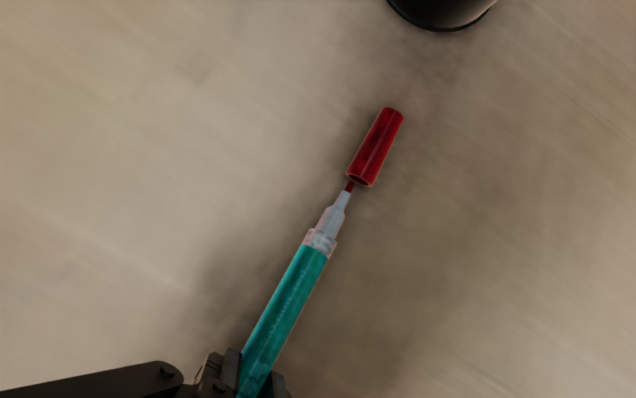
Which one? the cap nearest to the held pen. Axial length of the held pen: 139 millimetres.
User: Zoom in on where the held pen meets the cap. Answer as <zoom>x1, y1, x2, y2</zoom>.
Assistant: <zoom>300, 150, 400, 250</zoom>
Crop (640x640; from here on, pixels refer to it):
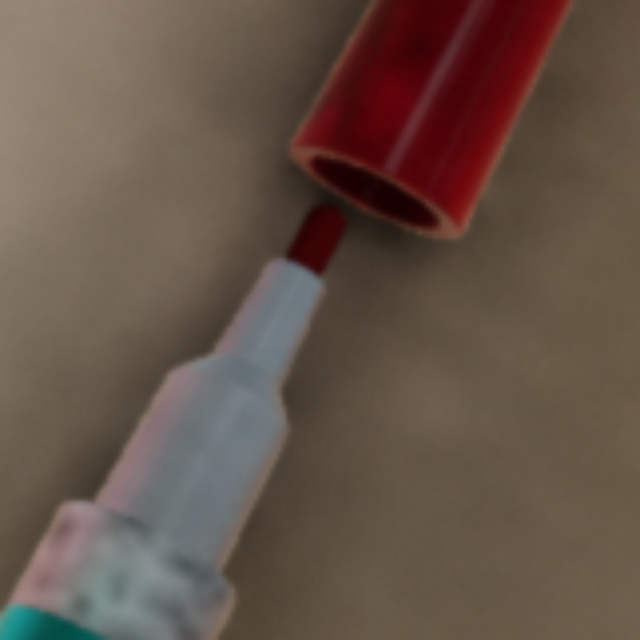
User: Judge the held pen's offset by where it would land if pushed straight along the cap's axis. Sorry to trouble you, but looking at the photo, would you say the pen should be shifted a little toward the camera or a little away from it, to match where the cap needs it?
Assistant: away
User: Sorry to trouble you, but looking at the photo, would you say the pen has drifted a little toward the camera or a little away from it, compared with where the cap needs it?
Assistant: toward
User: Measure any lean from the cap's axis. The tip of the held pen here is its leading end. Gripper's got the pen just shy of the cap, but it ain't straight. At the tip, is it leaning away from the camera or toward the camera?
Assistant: Away
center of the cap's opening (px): [374, 192]
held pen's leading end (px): [334, 208]
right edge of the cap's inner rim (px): [438, 225]
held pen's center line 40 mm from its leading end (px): [115, 614]
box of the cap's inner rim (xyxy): [310, 156, 438, 227]
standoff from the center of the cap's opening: 3.6 mm
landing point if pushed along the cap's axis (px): [353, 171]
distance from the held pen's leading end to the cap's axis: 4.3 mm
